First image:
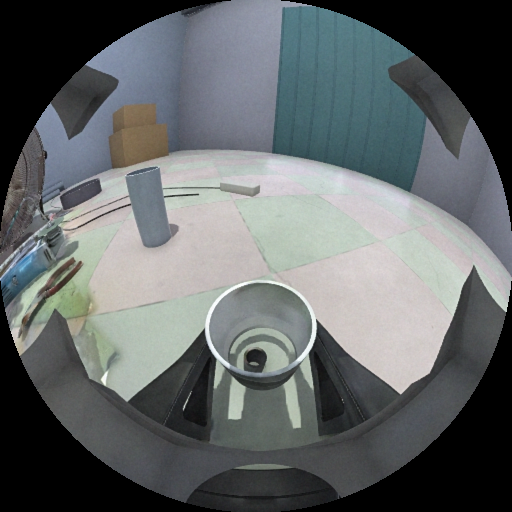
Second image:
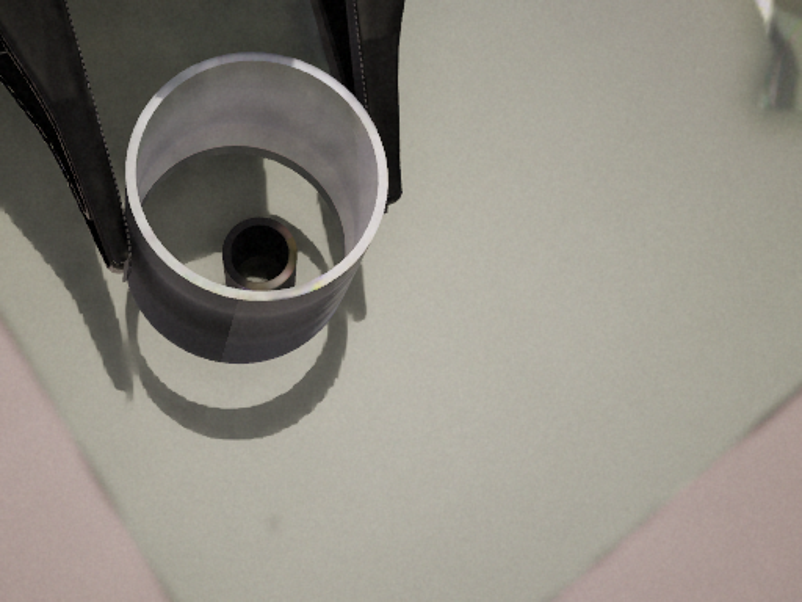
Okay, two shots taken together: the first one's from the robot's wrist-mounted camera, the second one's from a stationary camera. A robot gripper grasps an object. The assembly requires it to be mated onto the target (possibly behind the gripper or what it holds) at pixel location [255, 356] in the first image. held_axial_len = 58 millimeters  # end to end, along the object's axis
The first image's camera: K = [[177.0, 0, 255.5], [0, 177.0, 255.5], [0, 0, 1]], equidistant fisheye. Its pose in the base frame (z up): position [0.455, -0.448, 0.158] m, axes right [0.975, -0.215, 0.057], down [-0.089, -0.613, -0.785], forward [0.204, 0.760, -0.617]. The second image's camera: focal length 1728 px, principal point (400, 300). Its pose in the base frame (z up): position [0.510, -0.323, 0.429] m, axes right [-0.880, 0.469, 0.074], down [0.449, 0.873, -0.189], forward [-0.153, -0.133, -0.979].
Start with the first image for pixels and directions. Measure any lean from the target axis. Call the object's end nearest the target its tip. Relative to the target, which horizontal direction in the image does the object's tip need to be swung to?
Left
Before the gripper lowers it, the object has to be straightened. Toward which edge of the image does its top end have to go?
Right
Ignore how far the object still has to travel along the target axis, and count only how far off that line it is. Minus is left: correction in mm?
-5 mm
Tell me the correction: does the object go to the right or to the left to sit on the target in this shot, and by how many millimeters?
To the left, 5 millimeters
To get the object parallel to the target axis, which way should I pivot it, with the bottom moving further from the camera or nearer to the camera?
Nearer
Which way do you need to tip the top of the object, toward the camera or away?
away
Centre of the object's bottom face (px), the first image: (262, 356)
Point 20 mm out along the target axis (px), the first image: (256, 347)
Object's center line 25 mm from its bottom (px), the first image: (261, 345)
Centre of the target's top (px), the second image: (259, 253)
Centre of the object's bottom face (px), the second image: (237, 253)
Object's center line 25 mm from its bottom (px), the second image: (246, 221)
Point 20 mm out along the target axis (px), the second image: (259, 234)
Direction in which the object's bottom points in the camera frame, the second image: [-0.16, 0.26, 0.95]
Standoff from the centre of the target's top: 3 mm
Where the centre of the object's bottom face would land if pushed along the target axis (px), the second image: (238, 256)
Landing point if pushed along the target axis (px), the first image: (262, 357)
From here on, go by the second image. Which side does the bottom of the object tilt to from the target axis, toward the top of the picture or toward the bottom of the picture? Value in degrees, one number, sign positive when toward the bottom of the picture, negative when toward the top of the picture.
4
